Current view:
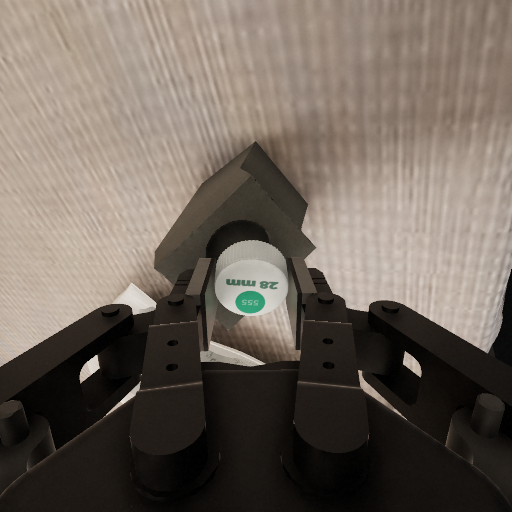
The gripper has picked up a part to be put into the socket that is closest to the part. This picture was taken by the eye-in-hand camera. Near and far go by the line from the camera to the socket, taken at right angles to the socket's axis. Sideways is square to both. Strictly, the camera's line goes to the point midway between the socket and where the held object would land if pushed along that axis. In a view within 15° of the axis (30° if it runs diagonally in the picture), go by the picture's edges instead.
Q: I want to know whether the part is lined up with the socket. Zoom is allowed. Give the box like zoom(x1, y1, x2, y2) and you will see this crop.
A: zoom(170, 190, 310, 330)
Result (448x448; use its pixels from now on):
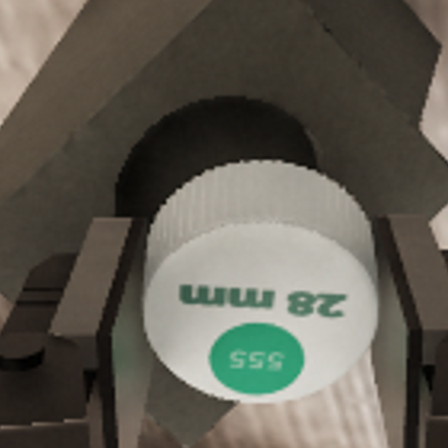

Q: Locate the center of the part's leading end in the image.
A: [260, 256]

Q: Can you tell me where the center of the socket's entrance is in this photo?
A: [225, 205]

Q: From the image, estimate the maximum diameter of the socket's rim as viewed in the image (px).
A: 223

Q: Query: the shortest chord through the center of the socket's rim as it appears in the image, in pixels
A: 206

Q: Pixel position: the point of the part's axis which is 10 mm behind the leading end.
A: [261, 302]

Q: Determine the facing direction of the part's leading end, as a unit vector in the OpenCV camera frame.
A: [-0.02, -0.56, 0.83]

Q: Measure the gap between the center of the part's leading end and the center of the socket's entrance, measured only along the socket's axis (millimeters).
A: 15

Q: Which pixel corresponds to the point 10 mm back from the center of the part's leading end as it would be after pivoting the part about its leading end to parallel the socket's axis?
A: [278, 284]

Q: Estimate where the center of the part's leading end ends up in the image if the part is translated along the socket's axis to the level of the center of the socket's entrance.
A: [237, 219]

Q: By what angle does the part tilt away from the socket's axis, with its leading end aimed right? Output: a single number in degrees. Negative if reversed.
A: 18

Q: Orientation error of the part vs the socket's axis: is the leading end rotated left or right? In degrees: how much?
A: 18 deg right

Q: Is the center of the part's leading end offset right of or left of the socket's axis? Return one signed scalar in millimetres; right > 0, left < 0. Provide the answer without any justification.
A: 0

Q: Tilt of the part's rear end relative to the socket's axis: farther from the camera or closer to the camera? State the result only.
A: Farther

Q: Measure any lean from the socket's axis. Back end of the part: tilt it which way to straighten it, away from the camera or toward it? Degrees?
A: Toward the camera, 7°

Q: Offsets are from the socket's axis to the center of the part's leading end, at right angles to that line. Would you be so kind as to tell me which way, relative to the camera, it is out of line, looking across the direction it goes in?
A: Away from the camera
